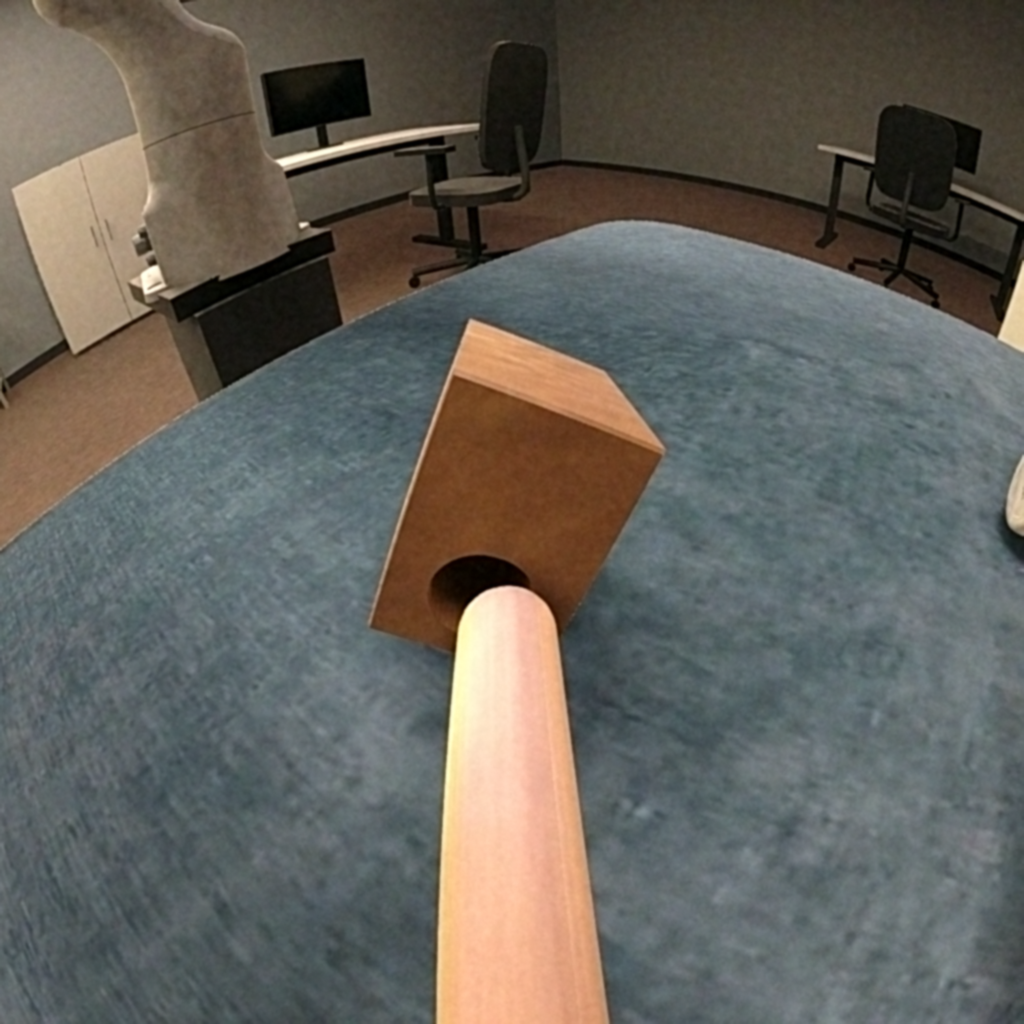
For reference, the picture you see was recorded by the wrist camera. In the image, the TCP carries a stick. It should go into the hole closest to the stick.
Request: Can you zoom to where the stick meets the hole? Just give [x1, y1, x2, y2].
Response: [250, 470, 740, 960]
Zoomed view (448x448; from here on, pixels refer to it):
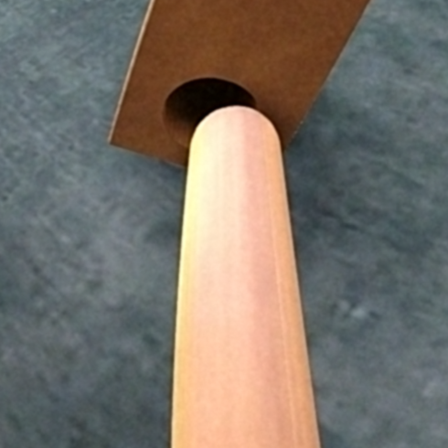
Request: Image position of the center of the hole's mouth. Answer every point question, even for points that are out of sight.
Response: [211, 117]
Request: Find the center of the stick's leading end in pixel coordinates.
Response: [234, 130]
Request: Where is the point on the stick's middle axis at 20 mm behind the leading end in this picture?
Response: [239, 214]
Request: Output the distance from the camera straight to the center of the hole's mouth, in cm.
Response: 8.6 cm
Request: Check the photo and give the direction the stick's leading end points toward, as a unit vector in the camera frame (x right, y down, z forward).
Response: [-0.04, -0.46, 0.89]
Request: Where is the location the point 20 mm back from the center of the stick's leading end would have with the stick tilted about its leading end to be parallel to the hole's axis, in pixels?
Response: [237, 216]
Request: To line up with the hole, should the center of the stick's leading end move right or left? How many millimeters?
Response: left, 4.2 mm
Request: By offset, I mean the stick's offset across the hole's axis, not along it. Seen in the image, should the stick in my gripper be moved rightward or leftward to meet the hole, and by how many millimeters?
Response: Leftward, 4.2 mm
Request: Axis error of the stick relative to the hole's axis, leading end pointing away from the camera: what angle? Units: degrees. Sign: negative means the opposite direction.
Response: 1
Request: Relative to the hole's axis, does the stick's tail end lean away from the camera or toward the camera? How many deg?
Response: toward, 1 degree
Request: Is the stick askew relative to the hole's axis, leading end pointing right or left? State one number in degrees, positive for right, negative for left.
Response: -1
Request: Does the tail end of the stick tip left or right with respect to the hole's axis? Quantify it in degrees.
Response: right, 1 degree
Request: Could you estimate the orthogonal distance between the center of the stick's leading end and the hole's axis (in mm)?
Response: 4.6 mm
